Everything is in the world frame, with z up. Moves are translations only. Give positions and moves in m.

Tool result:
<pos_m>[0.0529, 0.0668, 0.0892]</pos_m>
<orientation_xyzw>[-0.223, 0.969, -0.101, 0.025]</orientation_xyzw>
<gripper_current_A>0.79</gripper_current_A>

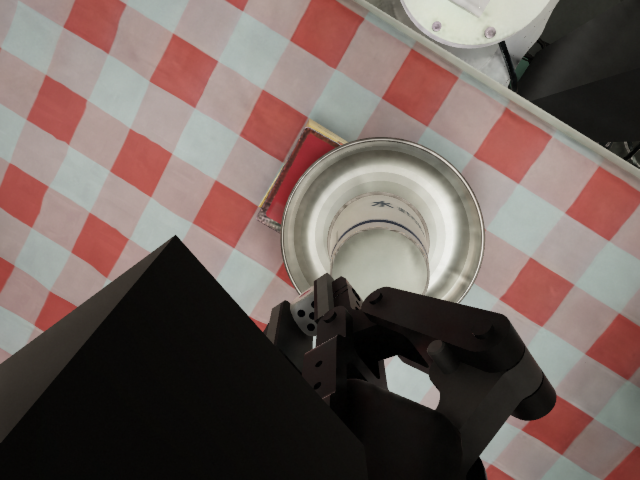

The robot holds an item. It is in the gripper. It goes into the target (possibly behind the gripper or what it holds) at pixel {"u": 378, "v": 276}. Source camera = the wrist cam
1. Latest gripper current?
0.79 A
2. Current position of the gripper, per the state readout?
[0.0529, 0.0668, 0.0892]
